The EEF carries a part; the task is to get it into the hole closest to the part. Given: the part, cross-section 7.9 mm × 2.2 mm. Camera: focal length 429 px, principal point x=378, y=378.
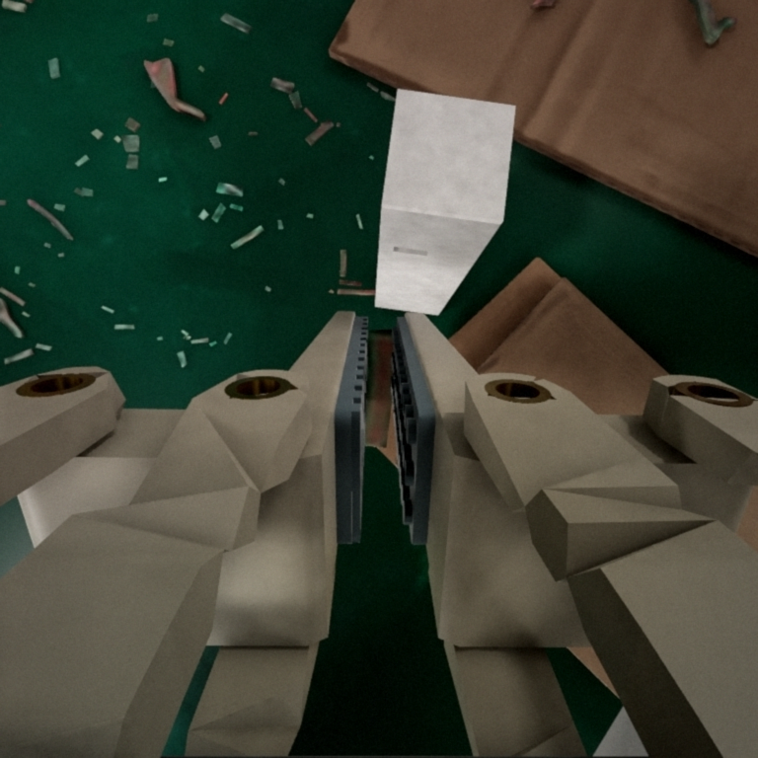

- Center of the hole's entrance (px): x=410, y=251
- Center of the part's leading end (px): x=385, y=327
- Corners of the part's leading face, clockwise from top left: x=369, y=325, x=401, y=328, x=401, y=330, x=370, y=326
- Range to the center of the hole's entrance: 11.1 cm
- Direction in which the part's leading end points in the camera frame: [0.11, -0.99, 0.10]
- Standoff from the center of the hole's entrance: 19.1 mm
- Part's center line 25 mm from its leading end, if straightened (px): x=372, y=427
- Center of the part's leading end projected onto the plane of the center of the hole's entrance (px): x=395, y=254
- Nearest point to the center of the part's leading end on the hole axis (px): x=401, y=326
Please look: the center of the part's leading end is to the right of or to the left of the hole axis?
Left
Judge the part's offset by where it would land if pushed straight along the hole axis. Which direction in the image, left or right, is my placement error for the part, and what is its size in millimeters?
Left, 3.8 mm
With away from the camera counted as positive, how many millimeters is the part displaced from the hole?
3.1 mm
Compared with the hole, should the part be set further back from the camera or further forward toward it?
Further forward
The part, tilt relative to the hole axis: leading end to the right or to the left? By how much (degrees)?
Left, 1°
